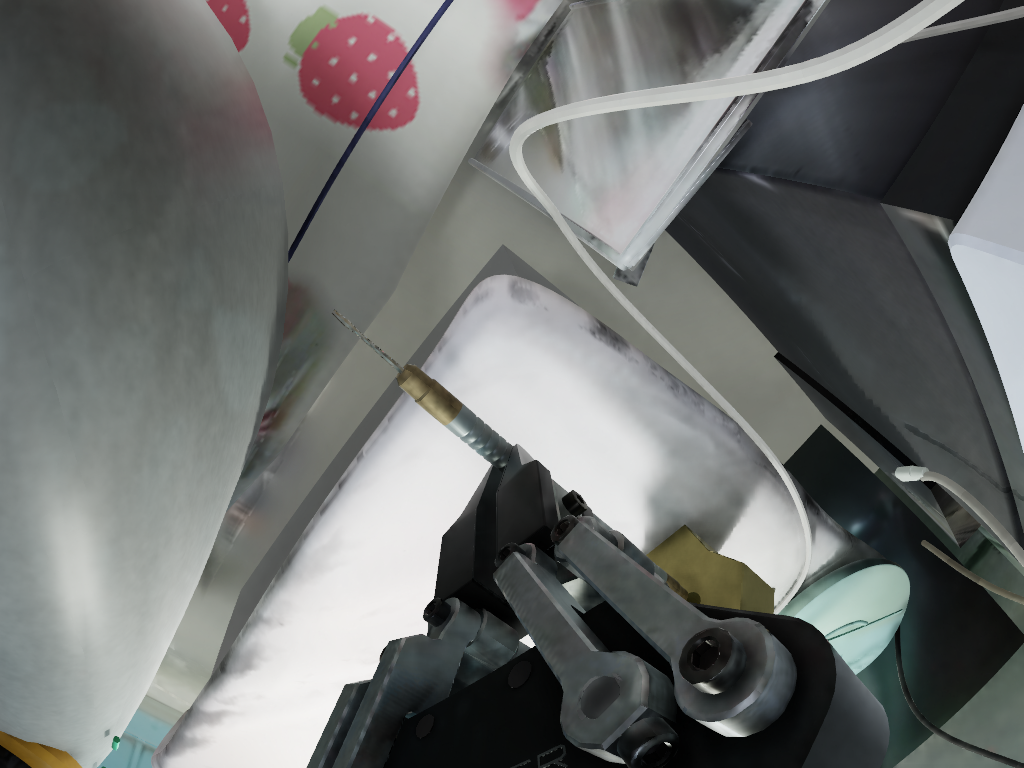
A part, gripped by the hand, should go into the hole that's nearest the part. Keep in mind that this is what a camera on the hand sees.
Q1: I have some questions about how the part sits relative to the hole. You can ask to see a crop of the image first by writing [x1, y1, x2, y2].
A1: [650, 540, 750, 640]
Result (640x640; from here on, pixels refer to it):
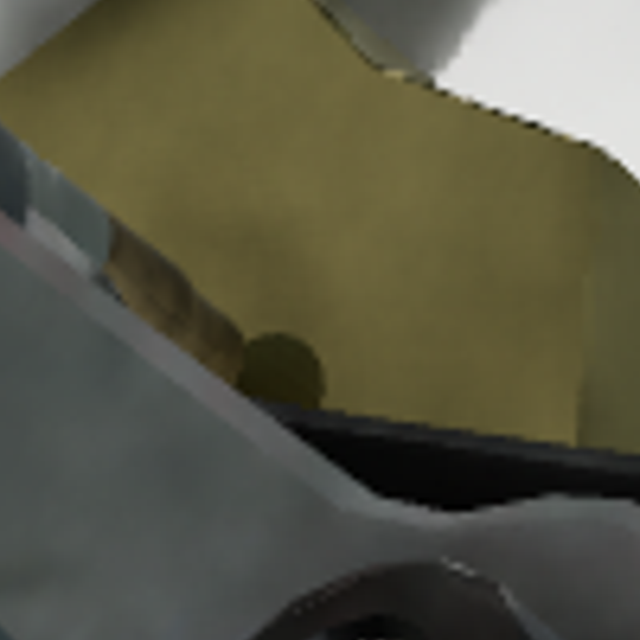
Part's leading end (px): (204, 372)
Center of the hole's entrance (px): (258, 403)
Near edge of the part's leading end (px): (240, 397)
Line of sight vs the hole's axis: 38.7 deg
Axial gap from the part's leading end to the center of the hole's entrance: 2.2 mm
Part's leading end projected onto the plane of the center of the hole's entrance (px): (222, 384)

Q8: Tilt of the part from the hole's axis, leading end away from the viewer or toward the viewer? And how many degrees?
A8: 0.0 deg

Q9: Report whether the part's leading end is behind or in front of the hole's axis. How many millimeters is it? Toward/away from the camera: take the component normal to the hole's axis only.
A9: 3.3 mm behind

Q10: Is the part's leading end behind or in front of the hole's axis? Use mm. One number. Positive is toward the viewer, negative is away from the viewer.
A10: -3.3
